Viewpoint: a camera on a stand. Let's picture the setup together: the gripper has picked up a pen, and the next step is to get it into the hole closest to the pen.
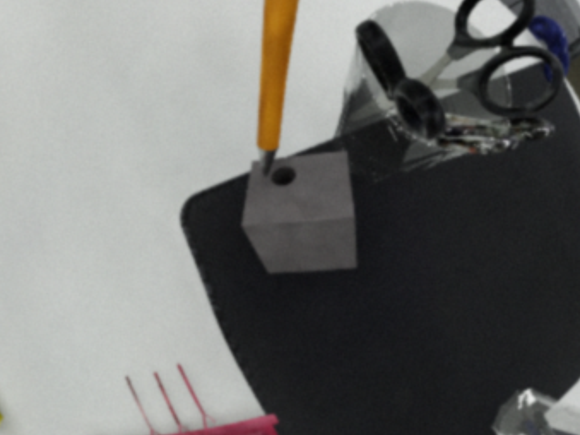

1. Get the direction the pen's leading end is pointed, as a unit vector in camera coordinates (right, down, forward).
[-0.13, 0.74, 0.66]
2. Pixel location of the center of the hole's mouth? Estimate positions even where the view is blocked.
(283, 176)
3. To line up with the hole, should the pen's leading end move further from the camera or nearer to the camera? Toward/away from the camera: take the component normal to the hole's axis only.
nearer
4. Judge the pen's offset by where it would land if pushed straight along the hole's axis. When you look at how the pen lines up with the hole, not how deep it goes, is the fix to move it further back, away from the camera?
No
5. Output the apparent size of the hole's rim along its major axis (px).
25 px
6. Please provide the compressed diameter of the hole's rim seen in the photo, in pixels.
18 px
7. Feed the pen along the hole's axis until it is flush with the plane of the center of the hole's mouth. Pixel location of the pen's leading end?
(265, 175)
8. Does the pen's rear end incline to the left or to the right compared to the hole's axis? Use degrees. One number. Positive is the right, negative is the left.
+17
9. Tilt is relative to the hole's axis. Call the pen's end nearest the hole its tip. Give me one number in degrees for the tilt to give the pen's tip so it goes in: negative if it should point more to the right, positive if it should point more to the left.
-17°
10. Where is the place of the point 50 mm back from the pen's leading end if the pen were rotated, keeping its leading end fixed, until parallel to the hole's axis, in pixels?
(234, 83)
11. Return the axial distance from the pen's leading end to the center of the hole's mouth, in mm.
0.4 mm
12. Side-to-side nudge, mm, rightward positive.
7.7 mm
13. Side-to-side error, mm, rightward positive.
-7.7 mm
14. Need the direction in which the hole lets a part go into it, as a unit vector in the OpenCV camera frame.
[0.16, 0.68, 0.71]
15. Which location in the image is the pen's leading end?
(265, 174)
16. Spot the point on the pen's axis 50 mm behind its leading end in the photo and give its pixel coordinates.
(273, 76)
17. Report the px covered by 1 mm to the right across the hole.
2.2
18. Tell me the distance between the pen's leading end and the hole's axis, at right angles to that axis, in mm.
8.8 mm
